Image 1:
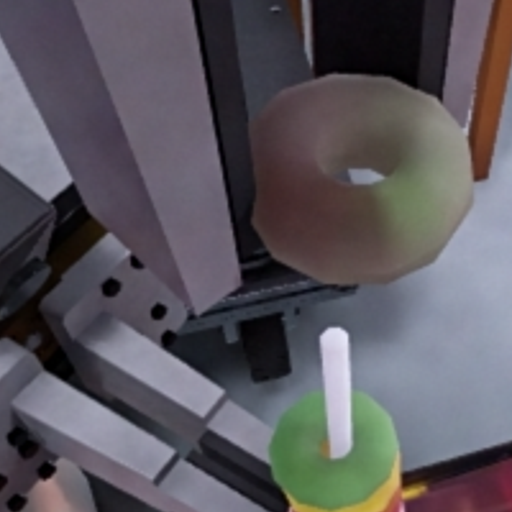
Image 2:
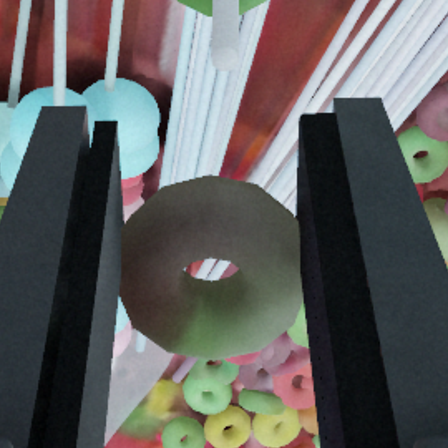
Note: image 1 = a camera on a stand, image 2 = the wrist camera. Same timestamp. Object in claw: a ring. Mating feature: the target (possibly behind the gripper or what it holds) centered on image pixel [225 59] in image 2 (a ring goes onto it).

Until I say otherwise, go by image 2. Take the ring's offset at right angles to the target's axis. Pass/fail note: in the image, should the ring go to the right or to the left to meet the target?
To the right
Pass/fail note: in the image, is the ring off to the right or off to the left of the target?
Off to the left
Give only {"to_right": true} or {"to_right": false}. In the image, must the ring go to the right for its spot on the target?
{"to_right": true}
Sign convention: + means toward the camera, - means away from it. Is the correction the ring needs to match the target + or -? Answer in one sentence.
The correction is +.
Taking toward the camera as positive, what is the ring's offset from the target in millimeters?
-5.1 mm
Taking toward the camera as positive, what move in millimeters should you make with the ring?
5.1 mm
